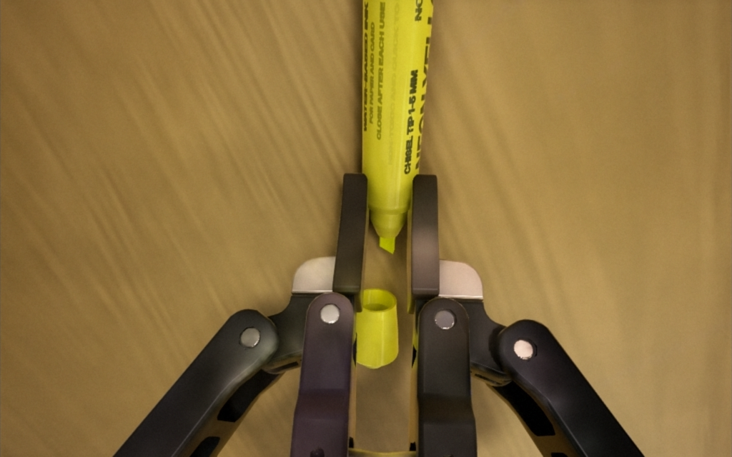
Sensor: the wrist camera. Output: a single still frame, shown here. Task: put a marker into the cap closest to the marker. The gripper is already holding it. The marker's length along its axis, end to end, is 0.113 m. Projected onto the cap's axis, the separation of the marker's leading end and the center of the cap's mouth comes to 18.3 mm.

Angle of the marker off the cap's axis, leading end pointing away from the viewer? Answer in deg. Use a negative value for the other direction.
10.2

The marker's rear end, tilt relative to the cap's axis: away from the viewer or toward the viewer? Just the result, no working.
Toward

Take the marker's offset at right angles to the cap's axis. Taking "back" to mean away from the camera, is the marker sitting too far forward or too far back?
too far back

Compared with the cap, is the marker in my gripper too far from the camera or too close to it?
It's too far from the camera.

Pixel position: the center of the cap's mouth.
(375, 300)

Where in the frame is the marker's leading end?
(389, 251)

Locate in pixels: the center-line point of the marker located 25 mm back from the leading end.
(392, 187)

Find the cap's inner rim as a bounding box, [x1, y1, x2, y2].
[357, 289, 394, 311]

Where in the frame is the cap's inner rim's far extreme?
(376, 289)

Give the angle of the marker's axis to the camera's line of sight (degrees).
51.4

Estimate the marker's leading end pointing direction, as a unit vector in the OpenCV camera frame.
[-0.01, 0.81, 0.58]

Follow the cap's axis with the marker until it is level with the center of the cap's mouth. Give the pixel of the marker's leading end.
(386, 295)

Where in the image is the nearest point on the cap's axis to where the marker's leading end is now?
(377, 254)
